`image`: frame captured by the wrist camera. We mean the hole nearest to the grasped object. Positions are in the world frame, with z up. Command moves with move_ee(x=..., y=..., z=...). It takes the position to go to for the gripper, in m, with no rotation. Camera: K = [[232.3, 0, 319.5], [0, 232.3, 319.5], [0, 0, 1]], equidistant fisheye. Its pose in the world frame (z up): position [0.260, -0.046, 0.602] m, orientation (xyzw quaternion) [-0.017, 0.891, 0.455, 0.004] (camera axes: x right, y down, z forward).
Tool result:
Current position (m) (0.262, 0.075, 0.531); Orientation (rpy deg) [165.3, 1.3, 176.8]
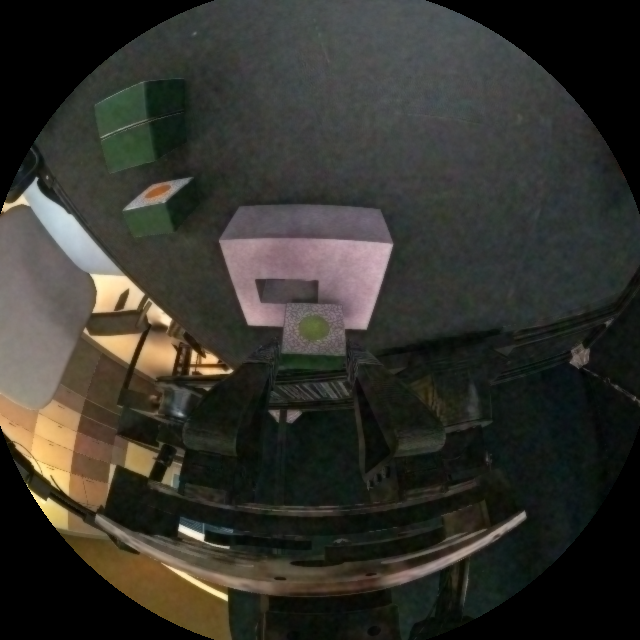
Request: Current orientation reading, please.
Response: [165.3, 1.3, 176.8]
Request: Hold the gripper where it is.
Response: move_ee(x=0.262, y=0.075, z=0.531)
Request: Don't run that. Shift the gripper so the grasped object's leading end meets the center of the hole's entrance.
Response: move_ee(x=0.279, y=0.058, z=0.528)
